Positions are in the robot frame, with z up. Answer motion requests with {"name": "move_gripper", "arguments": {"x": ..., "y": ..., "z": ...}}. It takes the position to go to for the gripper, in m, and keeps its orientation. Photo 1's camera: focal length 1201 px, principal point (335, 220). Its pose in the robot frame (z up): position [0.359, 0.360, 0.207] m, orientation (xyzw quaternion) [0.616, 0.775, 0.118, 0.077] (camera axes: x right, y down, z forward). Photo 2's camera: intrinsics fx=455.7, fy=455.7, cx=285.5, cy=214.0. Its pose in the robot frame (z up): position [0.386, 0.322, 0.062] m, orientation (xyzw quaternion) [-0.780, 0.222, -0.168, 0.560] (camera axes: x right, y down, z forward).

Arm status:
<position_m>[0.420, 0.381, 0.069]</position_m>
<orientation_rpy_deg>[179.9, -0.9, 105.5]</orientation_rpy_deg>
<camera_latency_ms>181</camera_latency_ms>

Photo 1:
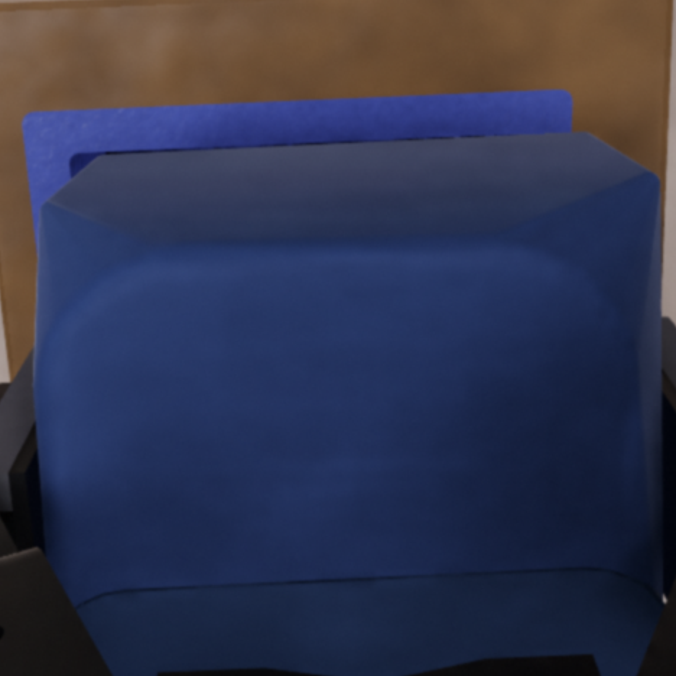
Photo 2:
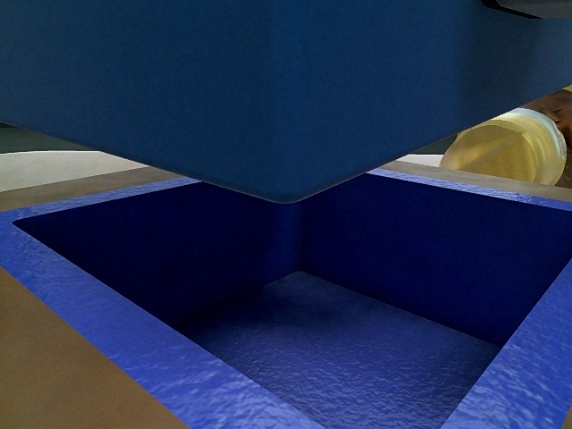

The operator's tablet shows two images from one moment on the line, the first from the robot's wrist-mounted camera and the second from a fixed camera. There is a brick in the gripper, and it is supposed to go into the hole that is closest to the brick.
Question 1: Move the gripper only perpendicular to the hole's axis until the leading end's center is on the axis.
{"name": "move_gripper", "arguments": {"x": 0.426, "y": 0.376, "z": 0.069}}
